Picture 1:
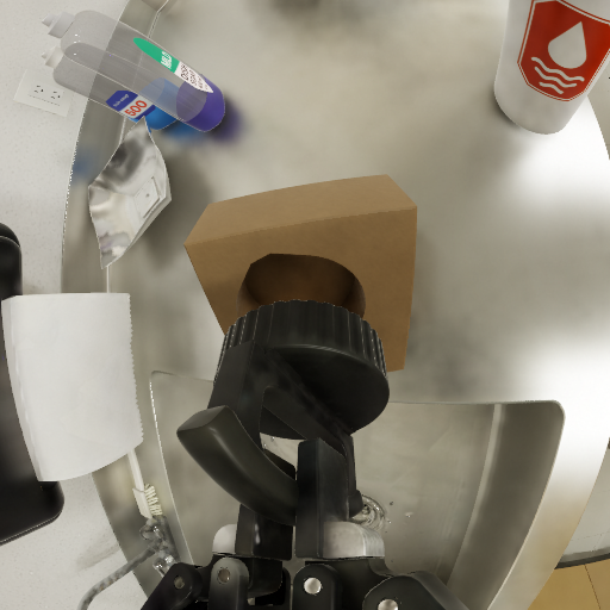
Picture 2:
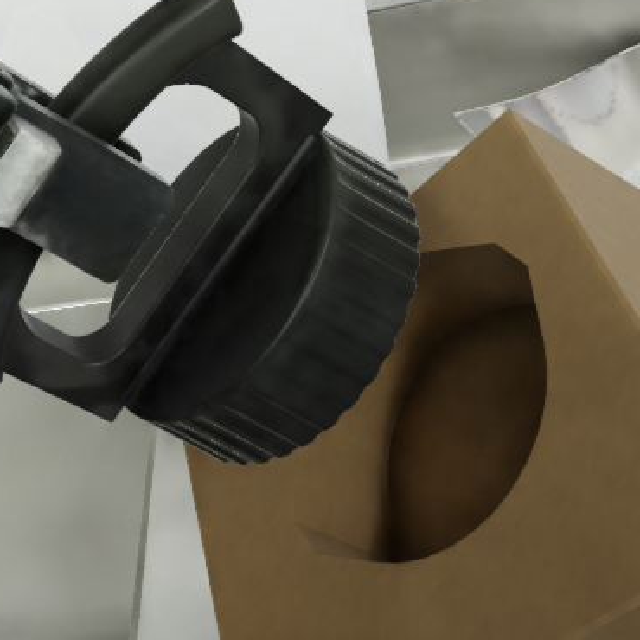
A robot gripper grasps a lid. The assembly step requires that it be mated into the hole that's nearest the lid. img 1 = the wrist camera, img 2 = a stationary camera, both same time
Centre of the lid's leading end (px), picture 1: (302, 361)
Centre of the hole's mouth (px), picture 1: (301, 311)
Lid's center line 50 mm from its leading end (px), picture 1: (296, 475)
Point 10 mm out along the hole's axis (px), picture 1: (302, 323)
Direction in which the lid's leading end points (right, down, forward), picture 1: [0.04, -0.64, 0.77]
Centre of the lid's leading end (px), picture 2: (289, 305)
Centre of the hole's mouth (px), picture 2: (405, 400)
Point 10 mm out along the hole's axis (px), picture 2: (372, 384)
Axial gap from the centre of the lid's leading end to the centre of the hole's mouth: 43 mm
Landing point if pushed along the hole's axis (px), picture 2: (437, 378)
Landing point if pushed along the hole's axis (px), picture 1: (300, 297)

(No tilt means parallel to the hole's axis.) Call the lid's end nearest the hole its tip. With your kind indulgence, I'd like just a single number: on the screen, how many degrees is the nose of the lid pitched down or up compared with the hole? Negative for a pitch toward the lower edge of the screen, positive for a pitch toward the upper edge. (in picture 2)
-3°

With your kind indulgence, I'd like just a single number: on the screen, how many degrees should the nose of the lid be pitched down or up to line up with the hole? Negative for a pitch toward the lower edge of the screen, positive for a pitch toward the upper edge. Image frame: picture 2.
+3°

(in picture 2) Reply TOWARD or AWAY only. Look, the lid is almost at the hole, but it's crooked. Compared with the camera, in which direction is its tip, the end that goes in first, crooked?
TOWARD

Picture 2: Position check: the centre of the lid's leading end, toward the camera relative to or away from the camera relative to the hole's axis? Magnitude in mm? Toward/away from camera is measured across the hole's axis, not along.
Toward, 6 mm

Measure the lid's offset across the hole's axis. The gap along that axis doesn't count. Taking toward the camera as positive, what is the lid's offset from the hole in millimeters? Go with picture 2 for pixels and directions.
6 mm

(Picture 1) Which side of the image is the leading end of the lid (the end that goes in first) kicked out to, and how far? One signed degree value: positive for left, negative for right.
-4°

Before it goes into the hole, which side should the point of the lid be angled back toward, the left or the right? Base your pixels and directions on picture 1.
It should be angled back toward the left.
